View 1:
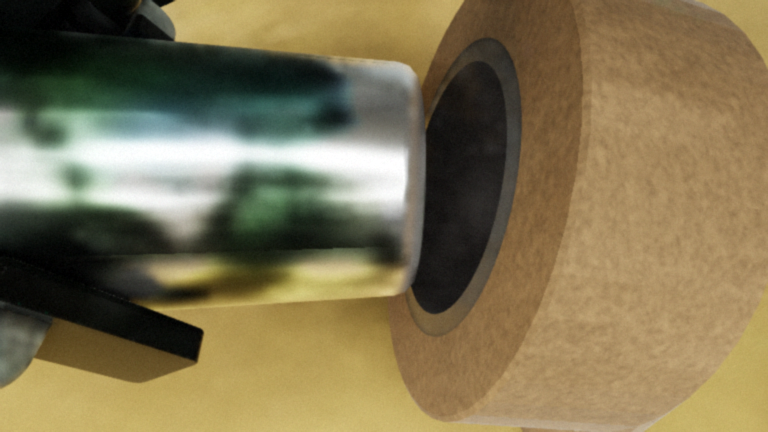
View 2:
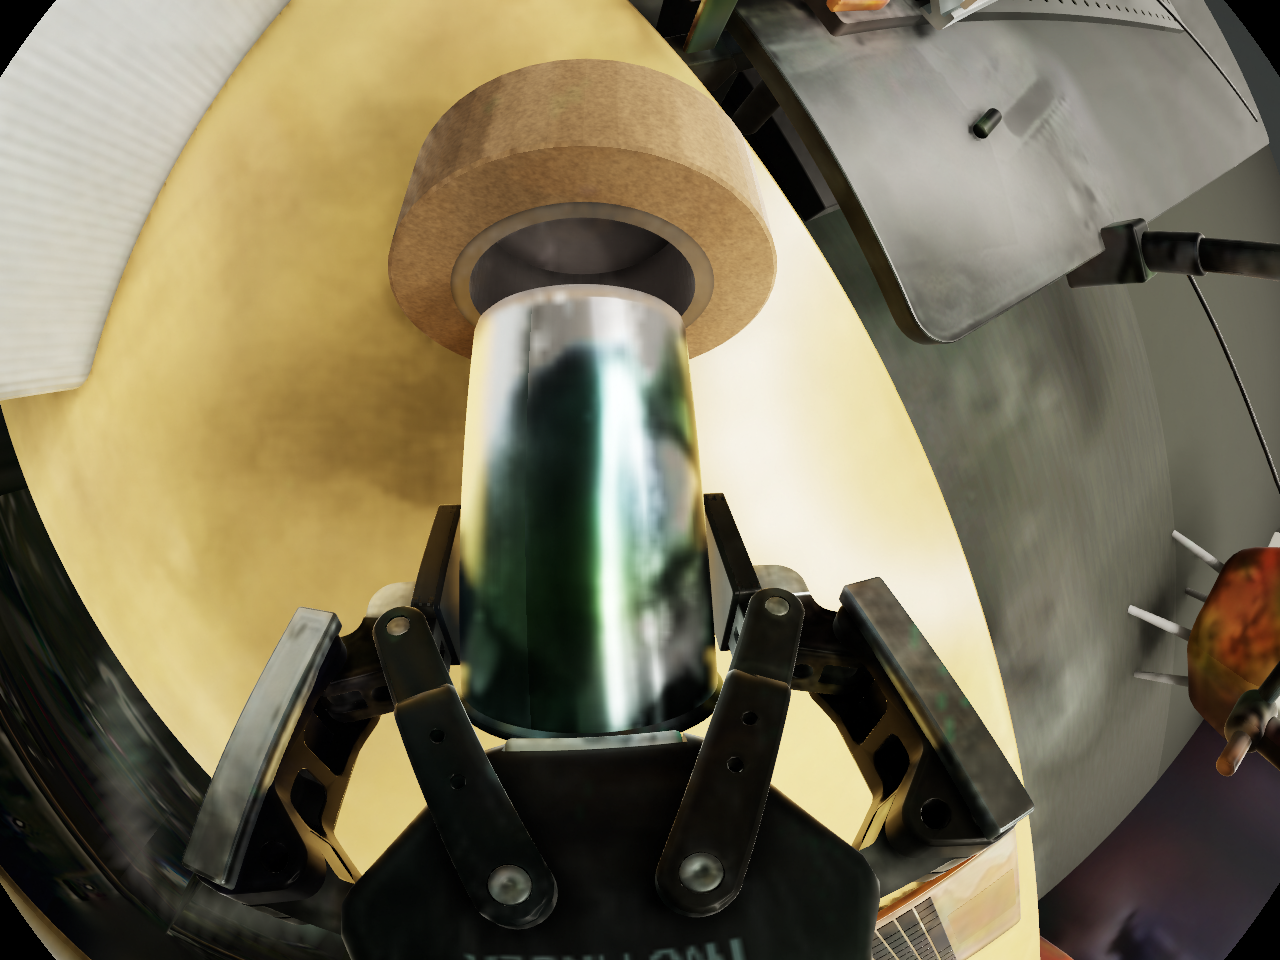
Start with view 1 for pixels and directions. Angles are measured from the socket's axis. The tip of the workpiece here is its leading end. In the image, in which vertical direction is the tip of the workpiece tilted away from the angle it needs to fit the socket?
Up
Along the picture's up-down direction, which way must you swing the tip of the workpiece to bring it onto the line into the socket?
Downward
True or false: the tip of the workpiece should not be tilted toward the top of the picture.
True
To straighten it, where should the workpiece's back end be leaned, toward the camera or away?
It should be leaned toward the camera.
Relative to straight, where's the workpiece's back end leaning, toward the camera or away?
It's leaning away from the camera.
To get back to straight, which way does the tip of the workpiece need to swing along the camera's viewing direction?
Away from the camera
